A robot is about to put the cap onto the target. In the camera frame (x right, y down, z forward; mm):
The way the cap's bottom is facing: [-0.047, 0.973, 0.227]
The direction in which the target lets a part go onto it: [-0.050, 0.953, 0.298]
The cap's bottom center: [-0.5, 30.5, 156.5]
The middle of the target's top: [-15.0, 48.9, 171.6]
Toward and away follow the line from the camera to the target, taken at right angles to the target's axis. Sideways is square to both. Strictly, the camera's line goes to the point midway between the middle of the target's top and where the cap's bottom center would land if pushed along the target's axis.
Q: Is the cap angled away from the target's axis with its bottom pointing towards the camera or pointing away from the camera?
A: Towards
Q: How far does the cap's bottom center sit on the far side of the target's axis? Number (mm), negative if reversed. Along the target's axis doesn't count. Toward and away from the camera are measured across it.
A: -9.2
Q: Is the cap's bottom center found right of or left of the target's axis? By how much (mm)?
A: Right, 13.2 mm
